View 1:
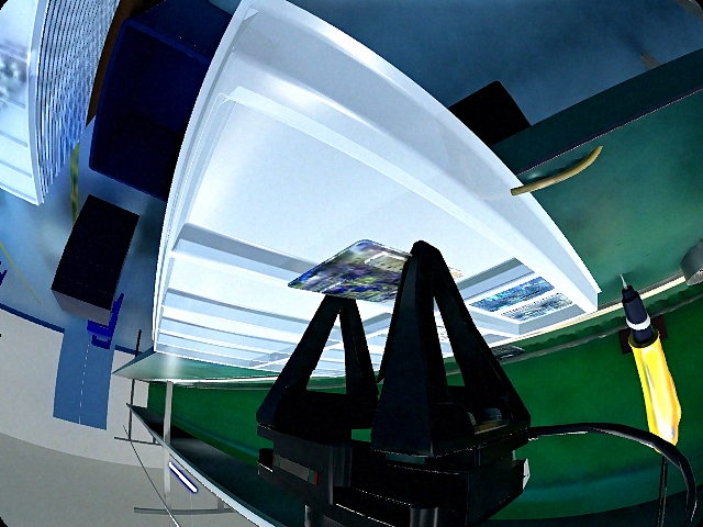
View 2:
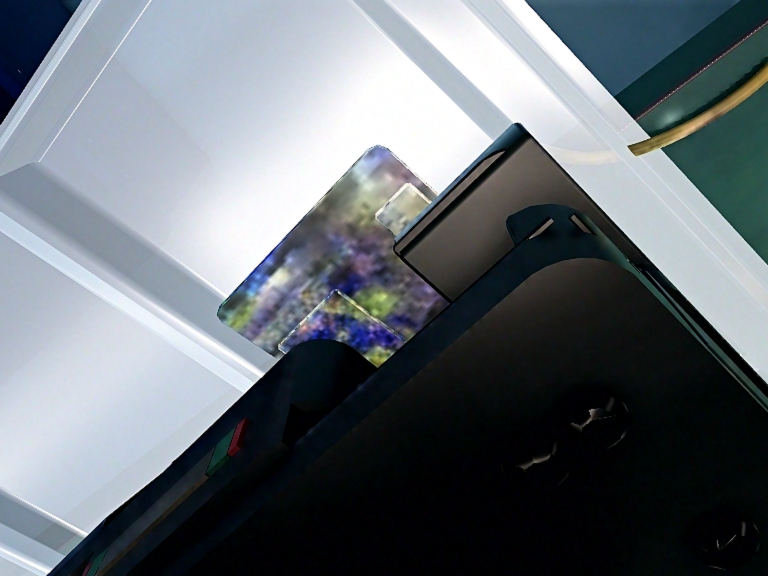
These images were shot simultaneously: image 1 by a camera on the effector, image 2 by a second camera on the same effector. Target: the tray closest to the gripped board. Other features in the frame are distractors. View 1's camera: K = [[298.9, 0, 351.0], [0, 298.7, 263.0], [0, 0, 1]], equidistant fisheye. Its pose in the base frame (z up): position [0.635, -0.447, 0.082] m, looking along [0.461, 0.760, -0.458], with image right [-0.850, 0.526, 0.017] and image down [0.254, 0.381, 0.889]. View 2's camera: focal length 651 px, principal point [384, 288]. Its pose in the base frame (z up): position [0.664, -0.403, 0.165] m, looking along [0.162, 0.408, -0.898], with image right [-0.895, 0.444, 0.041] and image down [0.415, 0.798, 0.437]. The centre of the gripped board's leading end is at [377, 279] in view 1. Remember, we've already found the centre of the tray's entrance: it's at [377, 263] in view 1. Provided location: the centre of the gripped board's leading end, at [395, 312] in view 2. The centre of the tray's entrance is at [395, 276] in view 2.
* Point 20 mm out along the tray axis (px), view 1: [379, 305]
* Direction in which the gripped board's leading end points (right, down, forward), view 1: [-0.04, -0.92, 0.38]
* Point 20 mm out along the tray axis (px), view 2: [400, 315]
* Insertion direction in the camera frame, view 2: [-0.04, -0.44, 0.90]
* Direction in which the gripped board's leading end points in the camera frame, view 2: [-0.06, -0.51, 0.86]
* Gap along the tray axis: 4.5 mm
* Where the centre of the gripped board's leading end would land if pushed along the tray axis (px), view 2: [394, 304]
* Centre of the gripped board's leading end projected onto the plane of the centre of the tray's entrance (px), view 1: [377, 270]
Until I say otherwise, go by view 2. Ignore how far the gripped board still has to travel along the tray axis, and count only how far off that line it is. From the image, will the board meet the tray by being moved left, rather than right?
No
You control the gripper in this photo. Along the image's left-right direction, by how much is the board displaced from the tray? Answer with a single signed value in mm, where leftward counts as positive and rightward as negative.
+1.2 mm
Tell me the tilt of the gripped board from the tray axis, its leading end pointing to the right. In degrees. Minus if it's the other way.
0
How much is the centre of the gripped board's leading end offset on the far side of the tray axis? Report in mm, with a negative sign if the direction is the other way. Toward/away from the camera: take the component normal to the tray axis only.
7.7
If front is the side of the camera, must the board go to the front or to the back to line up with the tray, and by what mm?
To the front, 7.7 mm.
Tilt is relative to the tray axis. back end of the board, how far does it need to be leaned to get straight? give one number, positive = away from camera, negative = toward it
-5°
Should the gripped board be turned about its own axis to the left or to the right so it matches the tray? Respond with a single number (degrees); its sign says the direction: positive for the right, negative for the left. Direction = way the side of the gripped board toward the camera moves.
-1
